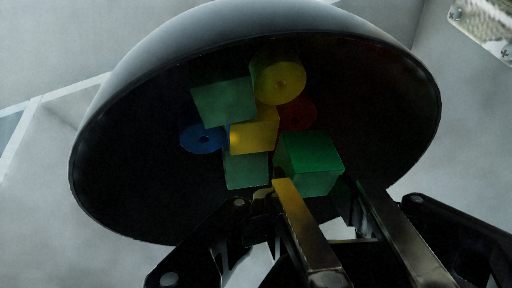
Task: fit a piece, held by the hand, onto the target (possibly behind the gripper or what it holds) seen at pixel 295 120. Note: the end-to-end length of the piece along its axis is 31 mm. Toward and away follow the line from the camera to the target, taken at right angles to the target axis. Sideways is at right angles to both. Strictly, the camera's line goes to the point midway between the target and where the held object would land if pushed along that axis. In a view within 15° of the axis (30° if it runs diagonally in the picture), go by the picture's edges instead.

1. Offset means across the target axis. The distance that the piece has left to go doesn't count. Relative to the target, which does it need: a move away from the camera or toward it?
toward

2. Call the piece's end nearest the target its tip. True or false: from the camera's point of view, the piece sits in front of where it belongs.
False

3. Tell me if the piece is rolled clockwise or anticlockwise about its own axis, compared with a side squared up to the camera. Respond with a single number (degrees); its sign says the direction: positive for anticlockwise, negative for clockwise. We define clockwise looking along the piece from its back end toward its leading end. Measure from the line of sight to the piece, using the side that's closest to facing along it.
-27

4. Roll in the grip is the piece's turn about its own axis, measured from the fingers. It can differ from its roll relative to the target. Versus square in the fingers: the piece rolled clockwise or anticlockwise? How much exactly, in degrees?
9° clockwise

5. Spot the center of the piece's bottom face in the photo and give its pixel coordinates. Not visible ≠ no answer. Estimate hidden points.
[298, 145]

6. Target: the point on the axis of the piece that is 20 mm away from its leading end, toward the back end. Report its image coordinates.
[306, 169]

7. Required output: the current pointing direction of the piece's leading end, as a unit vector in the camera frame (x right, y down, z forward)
[-0.18, -0.77, 0.61]

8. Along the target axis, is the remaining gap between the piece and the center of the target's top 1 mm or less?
No

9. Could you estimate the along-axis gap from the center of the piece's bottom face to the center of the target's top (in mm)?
16.4

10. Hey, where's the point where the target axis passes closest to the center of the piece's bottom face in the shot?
[302, 138]

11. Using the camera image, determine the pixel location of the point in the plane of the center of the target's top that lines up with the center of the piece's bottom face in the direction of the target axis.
[291, 127]
